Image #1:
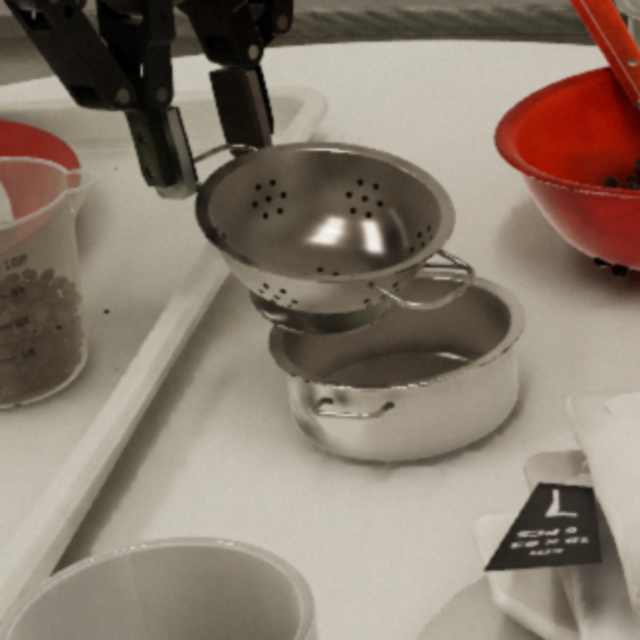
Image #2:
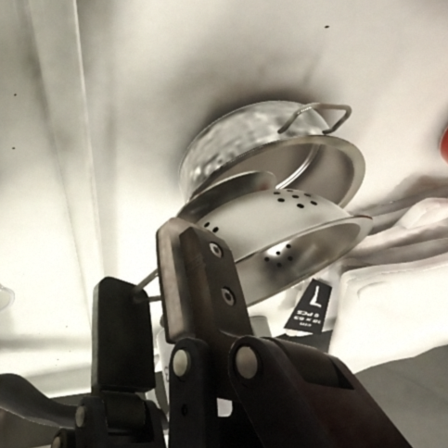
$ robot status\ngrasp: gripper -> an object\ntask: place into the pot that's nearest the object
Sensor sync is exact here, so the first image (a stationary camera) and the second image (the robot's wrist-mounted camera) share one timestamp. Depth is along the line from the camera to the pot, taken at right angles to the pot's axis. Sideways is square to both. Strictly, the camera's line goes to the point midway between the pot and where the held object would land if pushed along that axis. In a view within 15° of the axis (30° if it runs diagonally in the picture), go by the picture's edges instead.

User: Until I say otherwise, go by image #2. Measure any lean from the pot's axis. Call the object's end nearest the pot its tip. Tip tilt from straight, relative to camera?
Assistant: 12° toward the camera.

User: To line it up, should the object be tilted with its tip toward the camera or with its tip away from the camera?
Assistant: Tilt it 12° with its tip away from the camera.

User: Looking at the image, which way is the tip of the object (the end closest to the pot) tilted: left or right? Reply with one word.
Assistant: left

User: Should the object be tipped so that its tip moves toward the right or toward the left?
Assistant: Its tip should move toward the right.

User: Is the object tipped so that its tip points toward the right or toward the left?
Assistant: Its tip points toward the left.

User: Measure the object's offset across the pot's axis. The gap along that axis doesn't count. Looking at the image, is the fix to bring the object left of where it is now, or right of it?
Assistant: The fix is to bring it right.

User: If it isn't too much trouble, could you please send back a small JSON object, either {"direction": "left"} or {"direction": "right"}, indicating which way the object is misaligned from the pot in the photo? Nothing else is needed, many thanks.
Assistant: {"direction": "left"}

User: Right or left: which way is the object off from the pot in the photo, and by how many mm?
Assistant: Left, 22 mm

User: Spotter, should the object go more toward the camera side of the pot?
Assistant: No

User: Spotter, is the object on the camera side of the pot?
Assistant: Yes
